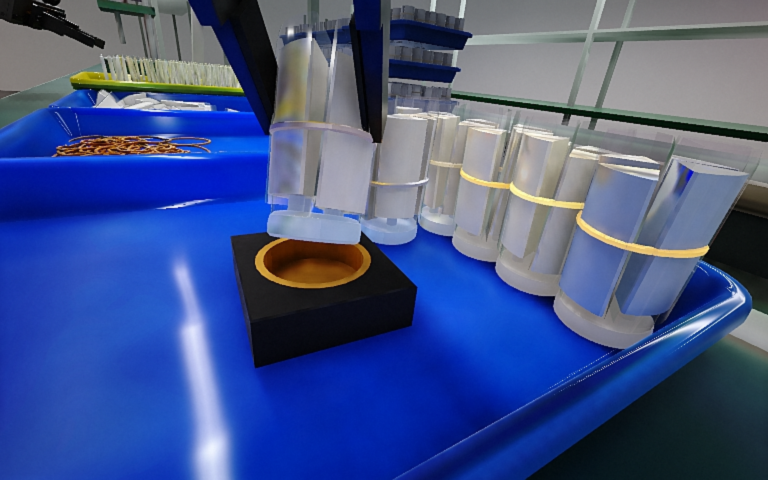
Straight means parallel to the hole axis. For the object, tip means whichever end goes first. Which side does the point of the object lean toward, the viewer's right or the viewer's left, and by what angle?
The viewer's left, 6°
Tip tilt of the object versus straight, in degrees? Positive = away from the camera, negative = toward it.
-23°
